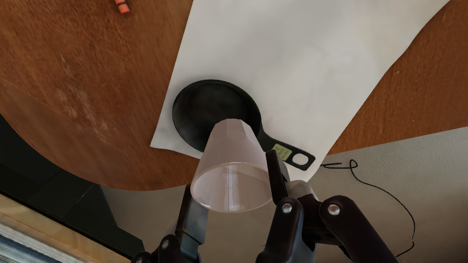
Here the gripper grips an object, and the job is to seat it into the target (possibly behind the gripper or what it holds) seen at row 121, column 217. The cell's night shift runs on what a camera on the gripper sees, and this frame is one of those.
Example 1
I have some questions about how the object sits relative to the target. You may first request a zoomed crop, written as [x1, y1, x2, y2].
[130, 10, 350, 230]
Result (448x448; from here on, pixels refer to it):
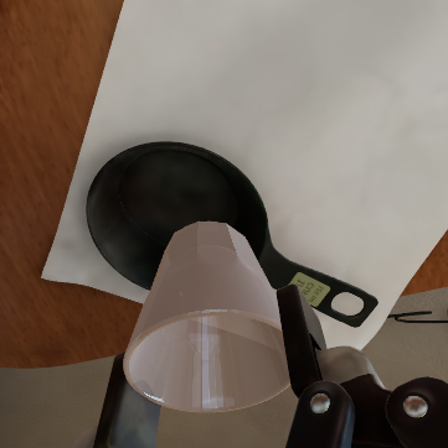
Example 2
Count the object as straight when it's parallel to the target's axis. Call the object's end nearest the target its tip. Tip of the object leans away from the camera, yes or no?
No
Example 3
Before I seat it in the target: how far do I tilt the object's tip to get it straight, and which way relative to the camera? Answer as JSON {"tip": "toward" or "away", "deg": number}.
{"tip": "away", "deg": 15.6}
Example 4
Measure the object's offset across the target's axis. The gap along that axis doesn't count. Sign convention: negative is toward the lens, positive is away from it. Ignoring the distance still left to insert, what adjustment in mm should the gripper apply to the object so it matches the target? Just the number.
2
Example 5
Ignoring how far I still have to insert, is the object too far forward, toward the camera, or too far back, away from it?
It's too far forward.
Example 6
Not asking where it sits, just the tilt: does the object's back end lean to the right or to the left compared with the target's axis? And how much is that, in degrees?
Right, 2.1 deg
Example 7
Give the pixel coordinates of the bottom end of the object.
(207, 251)
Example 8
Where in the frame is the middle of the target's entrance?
(178, 227)
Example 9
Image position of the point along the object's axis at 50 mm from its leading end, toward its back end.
(213, 351)
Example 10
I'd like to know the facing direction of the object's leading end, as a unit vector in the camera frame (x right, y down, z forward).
[-0.05, -0.66, 0.75]
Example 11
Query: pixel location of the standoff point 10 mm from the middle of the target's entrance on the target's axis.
(178, 235)
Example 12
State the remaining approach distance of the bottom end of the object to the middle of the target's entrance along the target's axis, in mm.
31 mm
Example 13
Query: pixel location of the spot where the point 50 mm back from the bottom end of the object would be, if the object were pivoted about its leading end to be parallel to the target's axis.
(209, 321)
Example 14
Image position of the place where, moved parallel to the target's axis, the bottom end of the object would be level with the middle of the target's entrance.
(205, 224)
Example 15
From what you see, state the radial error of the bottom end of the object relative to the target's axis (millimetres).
13 mm
